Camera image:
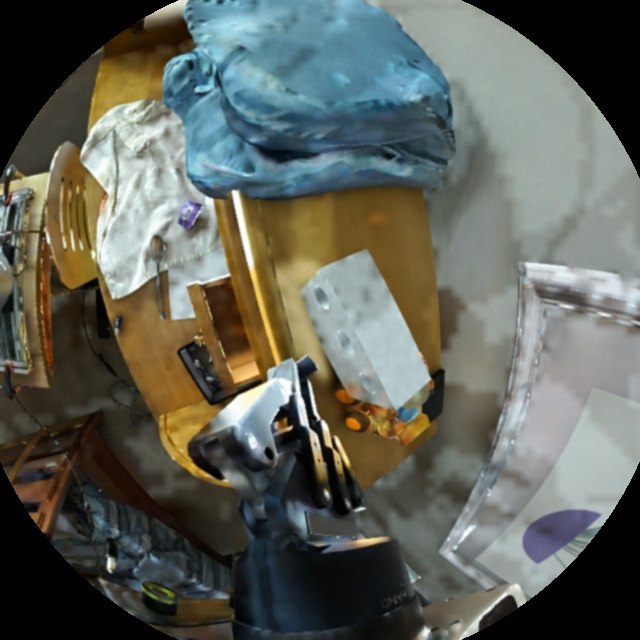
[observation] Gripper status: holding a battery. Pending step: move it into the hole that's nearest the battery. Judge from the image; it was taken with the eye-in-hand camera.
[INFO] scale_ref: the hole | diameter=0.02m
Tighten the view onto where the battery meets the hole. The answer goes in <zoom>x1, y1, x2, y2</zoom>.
<zoom>270, 290, 370, 390</zoom>
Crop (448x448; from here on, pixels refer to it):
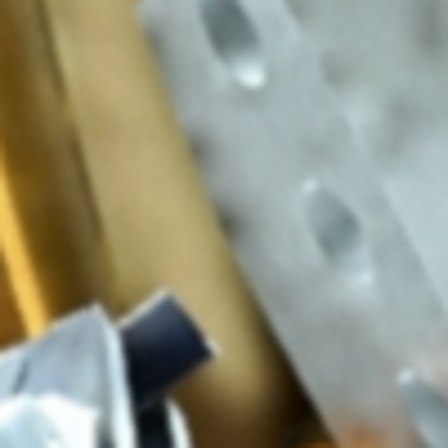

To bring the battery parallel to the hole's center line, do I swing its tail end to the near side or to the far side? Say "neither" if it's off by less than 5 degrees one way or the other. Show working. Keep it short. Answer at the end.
If it were straight, the battery would be seen about 76° from end-on
It's seen about 89° from end-on
Its tail end leans 89 - 76 = 13° to the far side, so its leading end points to the near side
Answer: near side

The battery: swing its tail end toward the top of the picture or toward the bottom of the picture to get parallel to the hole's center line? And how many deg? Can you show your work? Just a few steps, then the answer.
Leading end at (194, 320)
10 mm back along its center line: (147, 355)
If it were straight, that would be at (144, 349)
The difference has a component of 6.1 px toward the bottom of the picture
At about 5.9 px/mm, that's 6.1 / 5.9 = 1.0 mm
Its tail end leans asin(1.0 / 10) = 6° that way, so its leading end points toward the top of the picture
Answer: up, 6 degrees

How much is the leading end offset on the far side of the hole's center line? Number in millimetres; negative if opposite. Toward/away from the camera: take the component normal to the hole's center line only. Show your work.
Leading end at (194, 320), hole at (336, 232)
Gap along the axis ≈ 29.0 mm
Pushed straight in, it lands at (328, 239)
Its miss has a component of 10.4 px to the far side
Scale that way ≈ 2.21 px/mm
Offset = 10.4 / 2.21 = 4.7 mm
Answer: +4.7
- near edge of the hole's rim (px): (356, 219)
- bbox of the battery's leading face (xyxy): [169, 287, 218, 353]
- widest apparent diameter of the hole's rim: 113 px
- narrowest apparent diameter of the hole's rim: 45 px
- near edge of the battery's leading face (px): (195, 321)
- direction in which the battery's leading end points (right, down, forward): [0.80, -0.59, 0.14]
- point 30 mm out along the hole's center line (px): (194, 318)
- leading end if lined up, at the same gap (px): (199, 315)
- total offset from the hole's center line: 4.7 mm
